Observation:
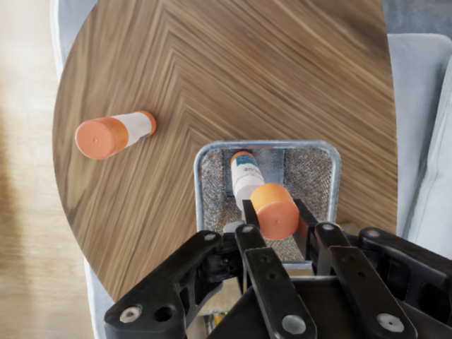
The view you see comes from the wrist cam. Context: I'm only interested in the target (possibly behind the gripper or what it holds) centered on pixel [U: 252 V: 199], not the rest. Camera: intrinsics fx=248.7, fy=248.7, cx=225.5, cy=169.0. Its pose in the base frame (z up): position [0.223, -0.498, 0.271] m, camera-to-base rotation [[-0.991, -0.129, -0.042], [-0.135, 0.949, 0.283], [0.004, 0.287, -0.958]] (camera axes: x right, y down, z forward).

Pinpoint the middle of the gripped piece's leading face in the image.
[269, 201]
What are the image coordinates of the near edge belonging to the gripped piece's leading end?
[264, 183]
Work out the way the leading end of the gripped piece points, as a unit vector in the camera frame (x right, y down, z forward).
[-0.03, -0.35, 0.94]
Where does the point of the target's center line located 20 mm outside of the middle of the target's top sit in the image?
[255, 211]
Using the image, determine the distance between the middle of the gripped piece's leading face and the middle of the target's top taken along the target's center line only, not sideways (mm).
15 mm
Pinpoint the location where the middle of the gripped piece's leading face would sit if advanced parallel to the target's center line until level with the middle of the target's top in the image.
[266, 193]
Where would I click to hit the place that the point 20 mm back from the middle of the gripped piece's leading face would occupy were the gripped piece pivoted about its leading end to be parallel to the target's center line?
[275, 215]
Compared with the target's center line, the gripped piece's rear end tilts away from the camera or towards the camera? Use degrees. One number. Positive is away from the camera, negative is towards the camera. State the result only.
+4
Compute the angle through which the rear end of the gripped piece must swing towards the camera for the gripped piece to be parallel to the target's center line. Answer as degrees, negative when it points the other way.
+4
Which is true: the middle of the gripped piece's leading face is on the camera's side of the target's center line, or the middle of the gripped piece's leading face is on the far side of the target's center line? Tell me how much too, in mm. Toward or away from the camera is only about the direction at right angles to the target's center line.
camera's side, 1 mm
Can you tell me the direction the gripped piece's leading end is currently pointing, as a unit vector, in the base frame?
[0.03, -0.07, -1.00]
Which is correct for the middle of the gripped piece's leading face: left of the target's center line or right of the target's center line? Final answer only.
right
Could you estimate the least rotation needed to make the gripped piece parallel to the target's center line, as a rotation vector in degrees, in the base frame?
[4, 2, 0]
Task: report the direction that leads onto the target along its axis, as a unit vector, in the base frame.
[0.00, 0.00, -1.00]
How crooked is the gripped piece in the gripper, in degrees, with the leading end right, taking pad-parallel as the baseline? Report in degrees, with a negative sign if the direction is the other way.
-1
